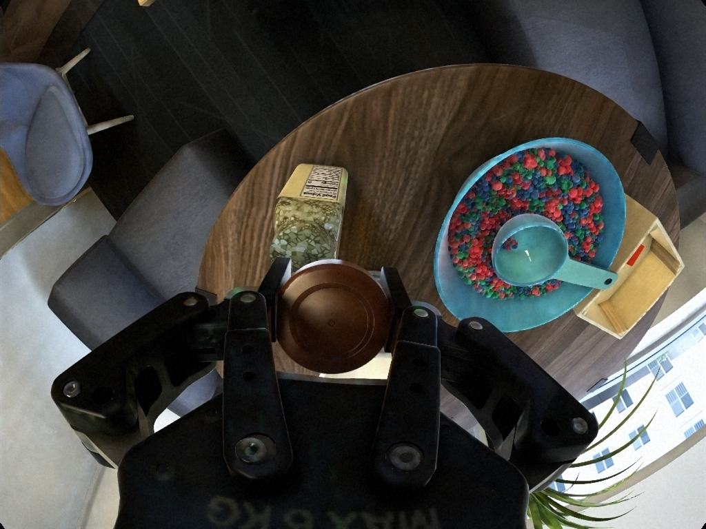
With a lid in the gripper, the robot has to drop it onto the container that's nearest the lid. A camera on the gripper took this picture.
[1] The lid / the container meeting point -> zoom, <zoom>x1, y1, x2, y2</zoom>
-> <zoom>200, 150, 460, 410</zoom>
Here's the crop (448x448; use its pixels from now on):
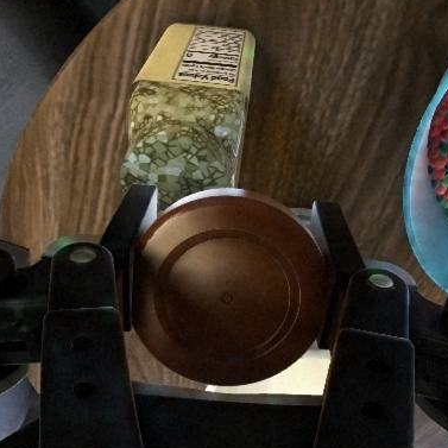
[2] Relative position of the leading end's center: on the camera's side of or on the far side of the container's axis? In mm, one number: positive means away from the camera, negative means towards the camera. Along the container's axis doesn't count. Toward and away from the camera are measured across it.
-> -9.2
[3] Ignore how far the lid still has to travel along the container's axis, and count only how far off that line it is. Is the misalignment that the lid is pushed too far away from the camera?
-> No
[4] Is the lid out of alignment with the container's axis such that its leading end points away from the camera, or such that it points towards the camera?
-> away
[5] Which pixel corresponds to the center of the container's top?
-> [171, 186]
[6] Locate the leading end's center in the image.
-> [228, 281]
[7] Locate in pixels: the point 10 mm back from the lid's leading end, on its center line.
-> [227, 296]
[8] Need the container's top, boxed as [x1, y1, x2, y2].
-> [115, 135, 229, 231]
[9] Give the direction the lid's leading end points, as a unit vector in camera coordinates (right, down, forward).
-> [-0.04, -0.16, 0.99]
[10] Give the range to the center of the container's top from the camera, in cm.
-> 16.3 cm
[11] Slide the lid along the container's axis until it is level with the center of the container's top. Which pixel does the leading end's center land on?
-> [240, 175]
